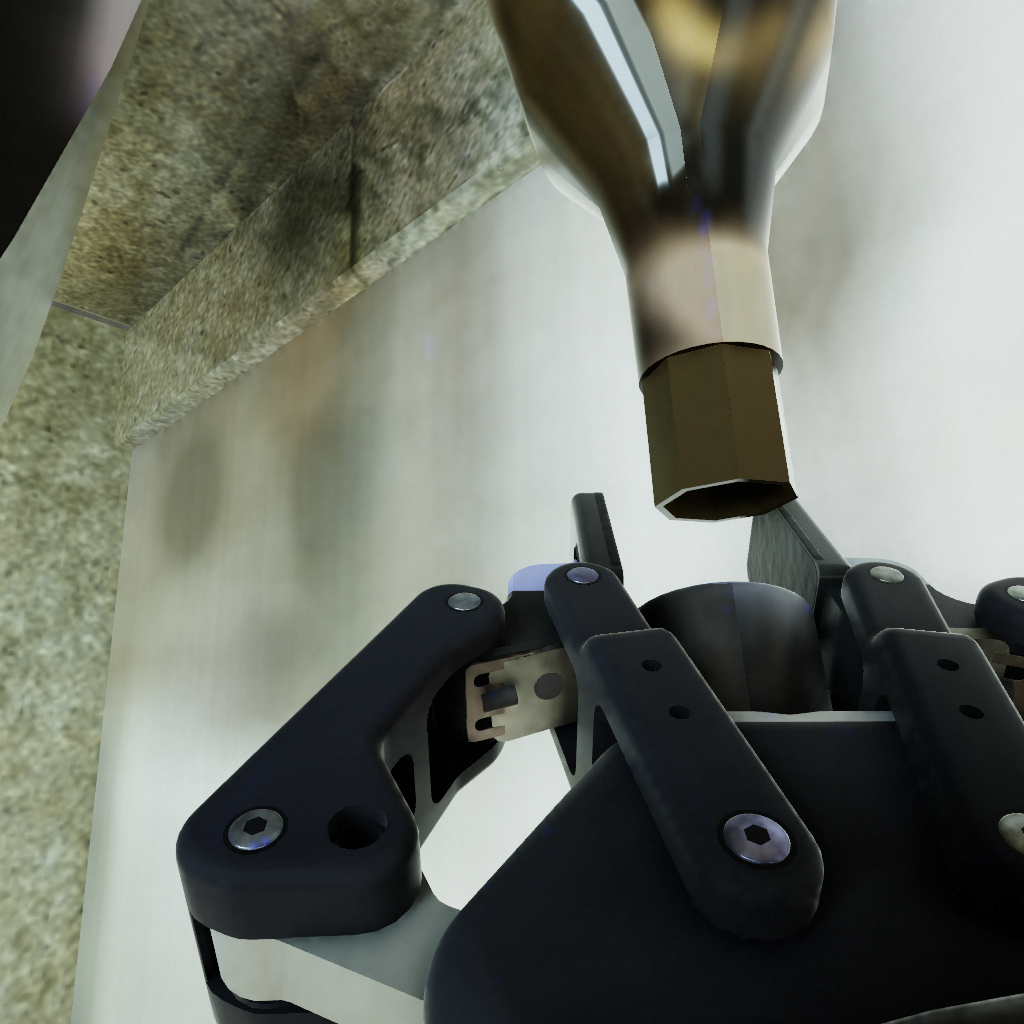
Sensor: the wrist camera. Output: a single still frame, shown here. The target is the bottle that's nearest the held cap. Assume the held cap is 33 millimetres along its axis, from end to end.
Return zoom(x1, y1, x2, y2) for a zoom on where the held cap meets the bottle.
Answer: zoom(530, 370, 860, 700)
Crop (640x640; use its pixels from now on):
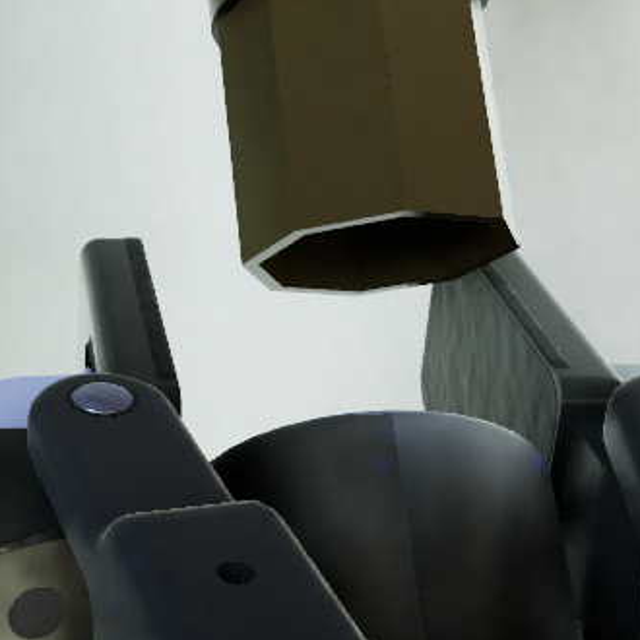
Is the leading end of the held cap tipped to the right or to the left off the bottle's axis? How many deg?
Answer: Left, 1°
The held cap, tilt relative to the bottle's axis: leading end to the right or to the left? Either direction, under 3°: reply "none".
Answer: none
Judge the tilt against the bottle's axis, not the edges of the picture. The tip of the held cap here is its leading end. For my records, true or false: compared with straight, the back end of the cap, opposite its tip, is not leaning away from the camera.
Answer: True
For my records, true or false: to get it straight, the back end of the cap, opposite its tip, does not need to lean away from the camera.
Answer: False
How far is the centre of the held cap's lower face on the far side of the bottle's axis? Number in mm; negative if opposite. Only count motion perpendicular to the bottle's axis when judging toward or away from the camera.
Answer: -3.9
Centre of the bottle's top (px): [380, 257]
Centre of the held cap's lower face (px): [362, 478]
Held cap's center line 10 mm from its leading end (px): [376, 587]
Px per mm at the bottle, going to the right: 11.0
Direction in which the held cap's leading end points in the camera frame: [0.01, -0.86, 0.51]
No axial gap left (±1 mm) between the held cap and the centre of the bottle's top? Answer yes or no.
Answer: No
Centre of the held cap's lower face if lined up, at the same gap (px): [409, 481]
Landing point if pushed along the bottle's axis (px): [334, 250]
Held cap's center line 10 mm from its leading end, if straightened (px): [376, 593]
